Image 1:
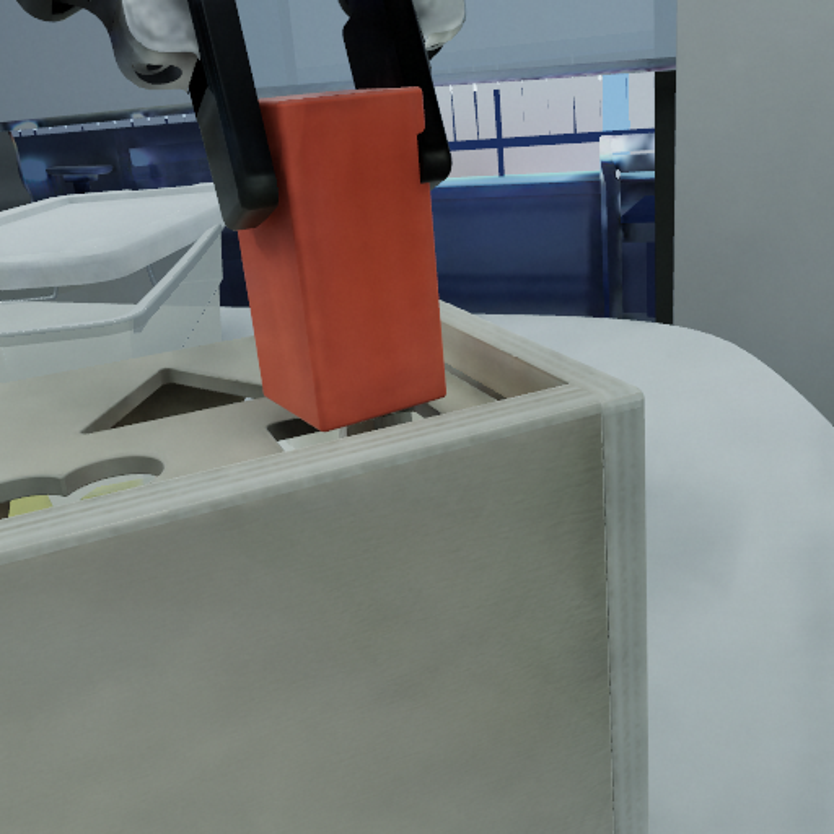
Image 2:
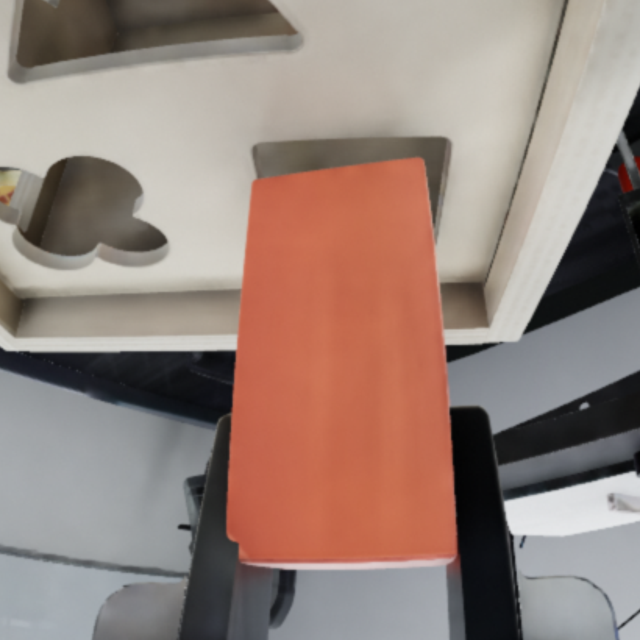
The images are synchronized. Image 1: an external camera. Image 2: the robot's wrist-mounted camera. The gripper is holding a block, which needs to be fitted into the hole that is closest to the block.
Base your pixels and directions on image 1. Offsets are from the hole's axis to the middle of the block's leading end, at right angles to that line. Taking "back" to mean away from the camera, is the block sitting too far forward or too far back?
too far back
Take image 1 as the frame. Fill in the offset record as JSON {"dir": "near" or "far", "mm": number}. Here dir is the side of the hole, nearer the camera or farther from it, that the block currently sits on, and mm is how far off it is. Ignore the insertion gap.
{"dir": "far", "mm": 4}
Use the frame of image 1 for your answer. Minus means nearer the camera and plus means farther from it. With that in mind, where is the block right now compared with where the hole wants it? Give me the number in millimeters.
+4 mm
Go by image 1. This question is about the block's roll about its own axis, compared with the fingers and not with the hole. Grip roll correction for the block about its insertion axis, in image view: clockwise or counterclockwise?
clockwise
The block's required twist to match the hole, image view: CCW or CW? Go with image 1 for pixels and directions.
CW
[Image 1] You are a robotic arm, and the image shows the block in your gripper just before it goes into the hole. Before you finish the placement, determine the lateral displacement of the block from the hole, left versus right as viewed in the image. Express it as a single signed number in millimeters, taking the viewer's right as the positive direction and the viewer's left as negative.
-2 mm
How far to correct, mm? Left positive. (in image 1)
-2 mm
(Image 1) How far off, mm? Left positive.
2 mm
